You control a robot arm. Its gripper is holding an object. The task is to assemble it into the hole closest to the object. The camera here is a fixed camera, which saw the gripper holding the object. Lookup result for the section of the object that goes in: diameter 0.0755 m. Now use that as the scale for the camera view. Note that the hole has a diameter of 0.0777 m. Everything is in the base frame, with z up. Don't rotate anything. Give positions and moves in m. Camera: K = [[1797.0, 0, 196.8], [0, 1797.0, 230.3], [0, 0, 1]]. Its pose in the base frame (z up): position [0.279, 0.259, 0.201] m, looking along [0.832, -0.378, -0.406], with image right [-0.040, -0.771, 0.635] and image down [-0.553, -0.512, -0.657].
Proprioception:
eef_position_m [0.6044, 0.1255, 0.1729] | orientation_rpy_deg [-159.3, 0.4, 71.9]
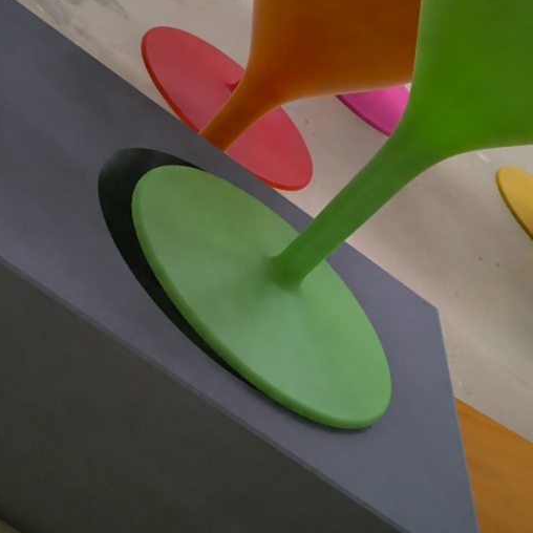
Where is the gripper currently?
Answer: [0.6044, 0.1255, 0.1729]
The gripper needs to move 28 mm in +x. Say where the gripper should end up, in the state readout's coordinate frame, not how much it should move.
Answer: [0.6324, 0.1255, 0.1729]
